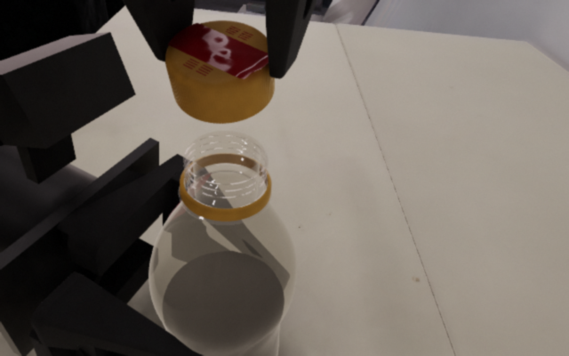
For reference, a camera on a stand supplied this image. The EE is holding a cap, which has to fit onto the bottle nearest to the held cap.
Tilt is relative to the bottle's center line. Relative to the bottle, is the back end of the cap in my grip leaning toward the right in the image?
No

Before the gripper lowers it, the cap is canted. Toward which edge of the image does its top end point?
Left

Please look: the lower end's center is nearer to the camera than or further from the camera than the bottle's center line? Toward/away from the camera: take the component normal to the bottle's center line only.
further

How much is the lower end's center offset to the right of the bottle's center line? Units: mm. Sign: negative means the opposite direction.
-0.7

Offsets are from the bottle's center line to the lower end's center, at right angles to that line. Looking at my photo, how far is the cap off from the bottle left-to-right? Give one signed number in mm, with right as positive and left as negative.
-0.7 mm

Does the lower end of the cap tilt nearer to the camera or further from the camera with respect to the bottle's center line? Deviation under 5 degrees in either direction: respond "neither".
further

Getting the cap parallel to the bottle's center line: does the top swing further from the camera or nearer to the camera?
further

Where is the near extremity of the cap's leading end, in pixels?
[226, 123]

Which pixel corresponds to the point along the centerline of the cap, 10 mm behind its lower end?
[220, 58]

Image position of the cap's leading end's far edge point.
[223, 54]

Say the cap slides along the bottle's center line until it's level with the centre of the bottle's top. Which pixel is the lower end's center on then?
[224, 141]

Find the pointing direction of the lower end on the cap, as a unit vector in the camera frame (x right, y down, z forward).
[-0.02, 0.57, 0.82]

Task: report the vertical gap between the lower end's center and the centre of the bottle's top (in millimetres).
19.8 mm

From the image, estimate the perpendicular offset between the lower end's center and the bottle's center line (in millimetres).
5.5 mm
